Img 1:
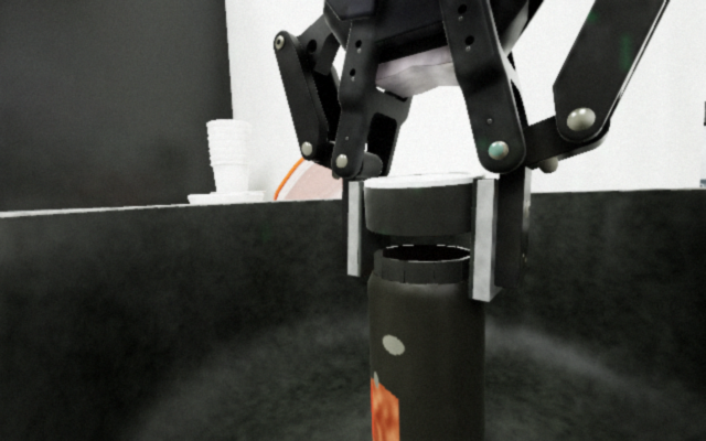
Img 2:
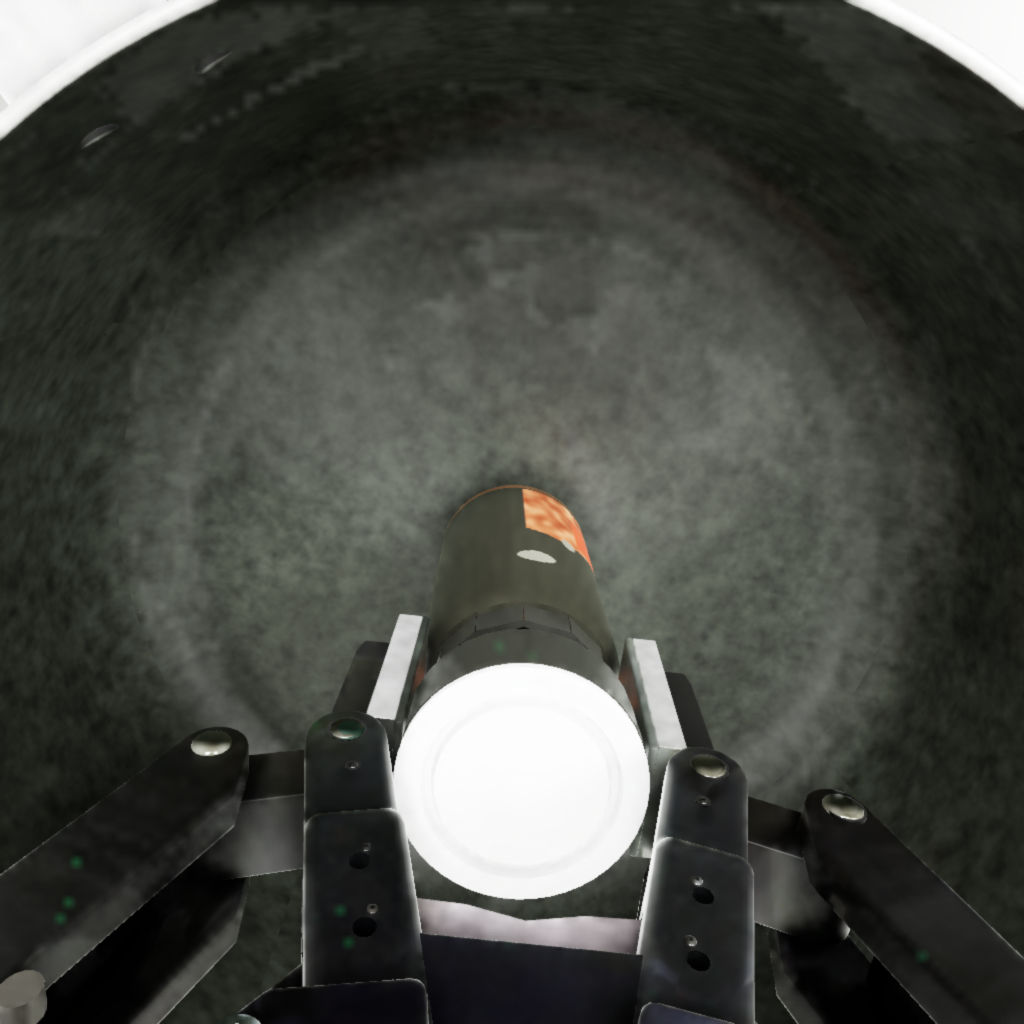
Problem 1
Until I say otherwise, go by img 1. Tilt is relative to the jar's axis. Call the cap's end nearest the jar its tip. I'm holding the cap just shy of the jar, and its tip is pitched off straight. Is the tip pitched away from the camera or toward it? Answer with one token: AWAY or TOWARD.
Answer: AWAY
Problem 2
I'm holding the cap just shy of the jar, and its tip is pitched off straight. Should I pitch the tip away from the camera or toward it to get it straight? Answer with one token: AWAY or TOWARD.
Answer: TOWARD
